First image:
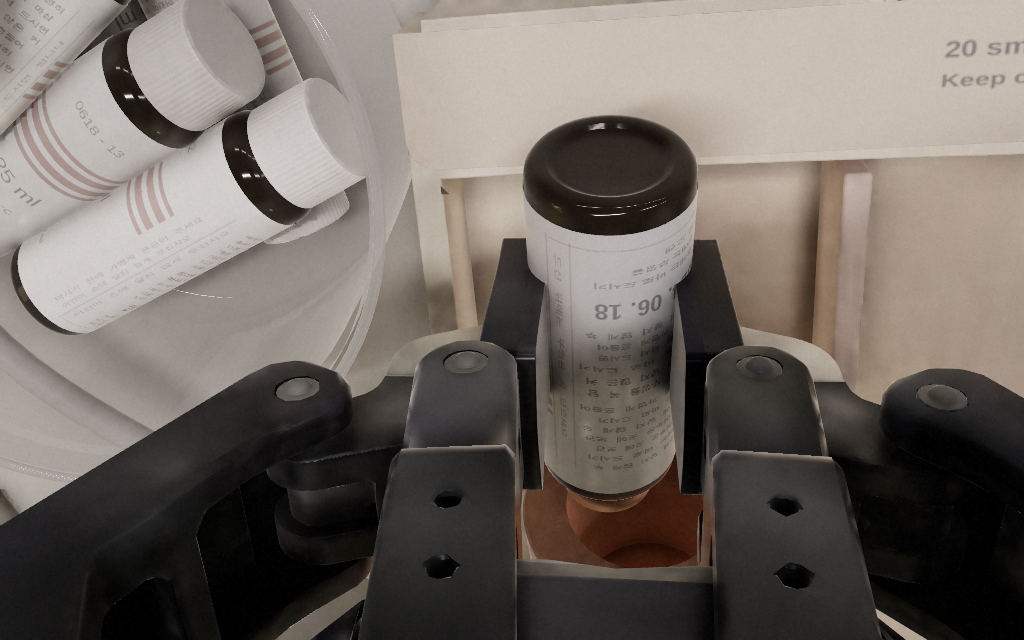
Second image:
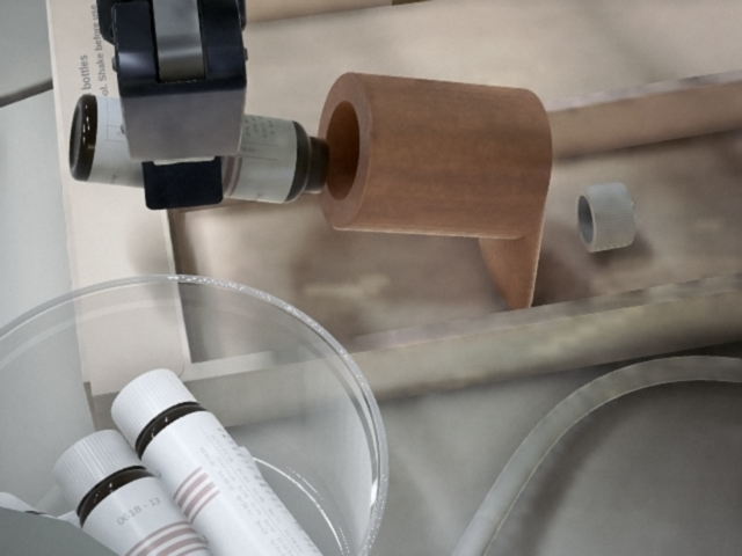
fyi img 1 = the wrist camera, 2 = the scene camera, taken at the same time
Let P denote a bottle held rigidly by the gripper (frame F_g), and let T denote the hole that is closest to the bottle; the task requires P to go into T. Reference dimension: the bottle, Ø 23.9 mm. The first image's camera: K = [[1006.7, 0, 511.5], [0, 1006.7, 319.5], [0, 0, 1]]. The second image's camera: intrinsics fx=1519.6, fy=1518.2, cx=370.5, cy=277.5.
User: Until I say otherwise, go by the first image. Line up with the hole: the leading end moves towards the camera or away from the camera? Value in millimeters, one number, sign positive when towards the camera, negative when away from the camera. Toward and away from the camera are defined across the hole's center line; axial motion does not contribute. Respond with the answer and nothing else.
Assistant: 0

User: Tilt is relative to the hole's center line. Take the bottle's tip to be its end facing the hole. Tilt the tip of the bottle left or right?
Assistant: Right

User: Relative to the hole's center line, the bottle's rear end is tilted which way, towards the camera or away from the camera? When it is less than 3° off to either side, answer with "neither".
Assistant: neither

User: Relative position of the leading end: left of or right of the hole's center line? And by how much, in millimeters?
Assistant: Left, 6 mm

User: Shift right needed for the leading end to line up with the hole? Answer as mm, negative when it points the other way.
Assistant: 6
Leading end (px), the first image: (607, 475)
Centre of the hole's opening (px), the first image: (644, 501)
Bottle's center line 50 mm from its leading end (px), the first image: (609, 269)
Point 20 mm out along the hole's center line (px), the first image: (641, 432)
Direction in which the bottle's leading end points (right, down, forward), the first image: [0.06, 0.72, 0.69]
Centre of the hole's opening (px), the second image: (341, 150)
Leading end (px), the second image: (320, 165)
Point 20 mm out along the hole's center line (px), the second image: (276, 146)
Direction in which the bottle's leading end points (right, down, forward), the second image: [0.94, 0.09, 0.34]
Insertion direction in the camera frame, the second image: [0.93, 0.04, 0.37]
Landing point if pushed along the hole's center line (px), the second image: (345, 167)
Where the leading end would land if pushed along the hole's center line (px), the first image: (609, 501)
